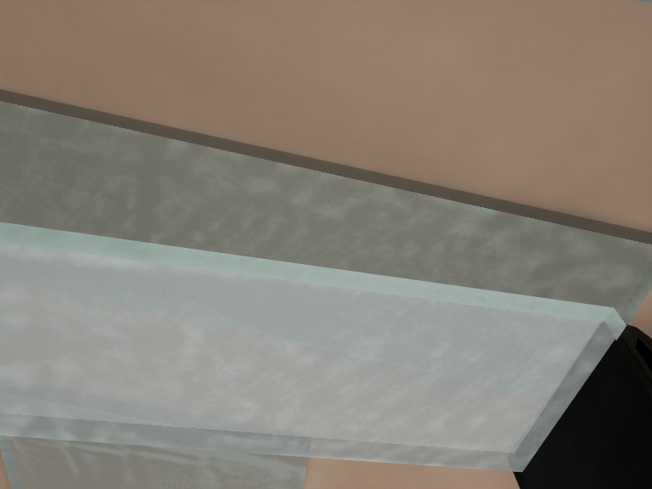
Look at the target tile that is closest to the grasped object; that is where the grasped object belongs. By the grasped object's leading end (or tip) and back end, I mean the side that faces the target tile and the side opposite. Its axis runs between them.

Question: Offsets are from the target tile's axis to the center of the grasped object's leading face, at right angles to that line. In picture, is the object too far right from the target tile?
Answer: No
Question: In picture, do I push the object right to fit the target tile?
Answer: Yes
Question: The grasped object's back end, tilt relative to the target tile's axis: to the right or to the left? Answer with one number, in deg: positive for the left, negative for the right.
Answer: -13
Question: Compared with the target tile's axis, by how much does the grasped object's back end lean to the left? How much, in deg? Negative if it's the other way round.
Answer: -13
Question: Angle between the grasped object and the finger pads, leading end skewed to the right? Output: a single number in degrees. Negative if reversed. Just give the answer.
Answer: 0
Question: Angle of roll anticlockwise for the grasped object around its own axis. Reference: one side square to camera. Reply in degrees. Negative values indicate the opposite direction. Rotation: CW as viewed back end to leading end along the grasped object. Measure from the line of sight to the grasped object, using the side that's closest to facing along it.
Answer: -10
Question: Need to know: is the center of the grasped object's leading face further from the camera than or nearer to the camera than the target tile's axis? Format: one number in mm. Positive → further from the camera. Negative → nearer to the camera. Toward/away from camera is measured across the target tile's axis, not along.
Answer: 4.3
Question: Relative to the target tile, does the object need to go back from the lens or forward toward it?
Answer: Forward toward the lens, 4.3 mm.
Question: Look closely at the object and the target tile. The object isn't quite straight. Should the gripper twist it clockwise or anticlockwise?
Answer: anticlockwise
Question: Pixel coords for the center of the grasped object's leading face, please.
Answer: (254, 353)
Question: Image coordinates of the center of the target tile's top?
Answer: (290, 263)
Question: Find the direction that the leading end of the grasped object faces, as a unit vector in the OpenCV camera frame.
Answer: [-0.10, -0.58, 0.81]
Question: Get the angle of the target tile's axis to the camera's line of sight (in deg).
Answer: 38
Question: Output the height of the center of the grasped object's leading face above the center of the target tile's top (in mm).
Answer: 12.4
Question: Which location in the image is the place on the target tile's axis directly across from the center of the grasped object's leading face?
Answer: (269, 329)
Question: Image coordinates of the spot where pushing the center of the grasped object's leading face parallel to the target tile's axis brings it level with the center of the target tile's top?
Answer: (276, 285)
